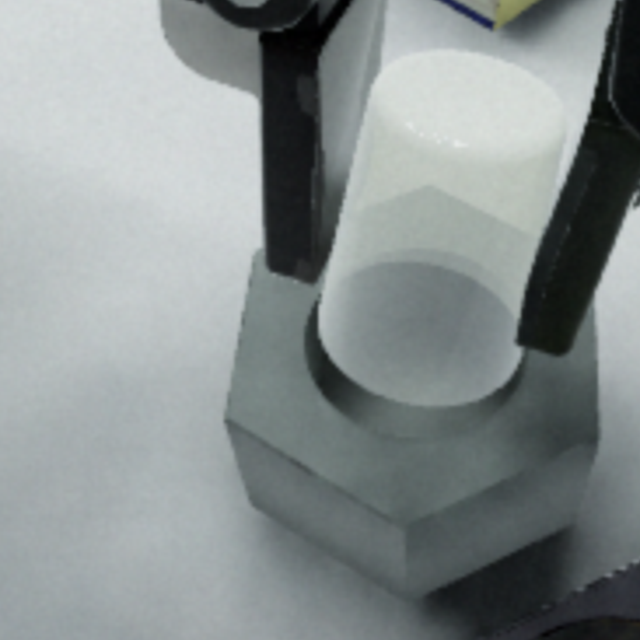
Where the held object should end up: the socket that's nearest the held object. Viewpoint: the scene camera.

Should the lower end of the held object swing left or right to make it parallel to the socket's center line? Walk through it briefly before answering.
Lower end at (421, 329)
30 mm back along its center line: (463, 137)
If it were straight, that would be at (422, 172)
The difference has a component of 41.6 px right
At about 9.14 px/mm, that's 41.6 / 9.14 = 4.6 mm
Its rear end leans asin(4.6 / 30) = 9° that way, so its lower end points left
Answer: right

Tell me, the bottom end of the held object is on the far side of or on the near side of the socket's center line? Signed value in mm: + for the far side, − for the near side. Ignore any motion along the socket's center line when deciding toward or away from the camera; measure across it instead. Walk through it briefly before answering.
Lower end at (421, 329), socket at (417, 337)
Gap along the axis ≈ 6.2 mm
Pushed straight in, it lands at (420, 355)
Its miss has a component of 18.1 px to the near side
Scale that way ≈ 6.21 px/mm
Offset = 18.1 / 6.21 = 2.9 mm
Answer: -2.9

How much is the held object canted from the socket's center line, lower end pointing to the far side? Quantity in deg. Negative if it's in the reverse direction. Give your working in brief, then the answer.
Lower end at (421, 329)
30 mm back along its center line: (463, 137)
If it were straight, that would be at (422, 172)
The difference has a component of 40.8 px to the far side
At about 6.61 px/mm, that's 40.8 / 6.61 = 6.2 mm
Its rear end leans asin(6.2 / 30) = 12° that way, so its lower end points to the near side
Answer: -12
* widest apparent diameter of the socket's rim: 226 px
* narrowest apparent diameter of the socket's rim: 188 px
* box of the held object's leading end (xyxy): [317, 262, 521, 406]
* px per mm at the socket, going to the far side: 6.1
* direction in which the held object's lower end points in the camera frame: [-0.19, 0.70, 0.69]
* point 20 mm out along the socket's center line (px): (417, 245)
